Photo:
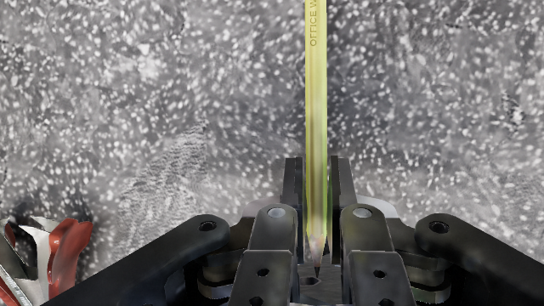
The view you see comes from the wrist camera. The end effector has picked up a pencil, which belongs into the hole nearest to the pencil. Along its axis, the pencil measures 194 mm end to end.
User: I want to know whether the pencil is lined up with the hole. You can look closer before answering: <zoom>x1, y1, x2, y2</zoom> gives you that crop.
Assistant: <zoom>250, 186, 370, 306</zoom>
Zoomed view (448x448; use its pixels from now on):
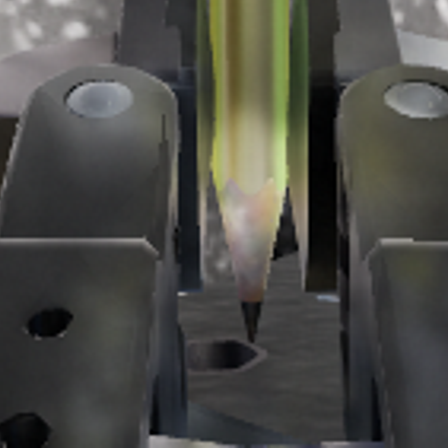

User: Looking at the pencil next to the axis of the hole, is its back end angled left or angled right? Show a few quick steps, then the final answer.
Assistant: Leading end at (251, 342)
30 mm back along its center line: (250, 48)
If it were straight, that would be at (232, 48)
The difference has a component of 17.8 px right
At about 10.07 px/mm, that's 17.8 / 10.07 = 1.8 mm
Its back end leans asin(1.8 / 30) = 3° that way, so its leading end points left
Final answer: right

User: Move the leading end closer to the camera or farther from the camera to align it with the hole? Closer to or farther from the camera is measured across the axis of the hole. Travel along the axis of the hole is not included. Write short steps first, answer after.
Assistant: Leading end at (251, 342), hole at (214, 355)
Gap along the axis ≈ 0.1 mm
Pushed straight in, it lands at (251, 342)
Its miss has a component of 11.1 px farther from the camera
Scale that way ≈ 3.6 px/mm
Offset = 11.1 / 3.6 = 3.1 mm
Final answer: closer

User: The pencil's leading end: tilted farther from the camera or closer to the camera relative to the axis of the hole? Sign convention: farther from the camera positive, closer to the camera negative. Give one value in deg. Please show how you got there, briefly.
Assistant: If it were straight, the pencil would be seen about 70° from end-on
It's seen about 70° from end-on
Its back end leans 70 - 70 = 0°
Final answer: 0

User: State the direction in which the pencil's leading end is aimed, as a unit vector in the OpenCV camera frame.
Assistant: [0.01, 1.00, 0.07]
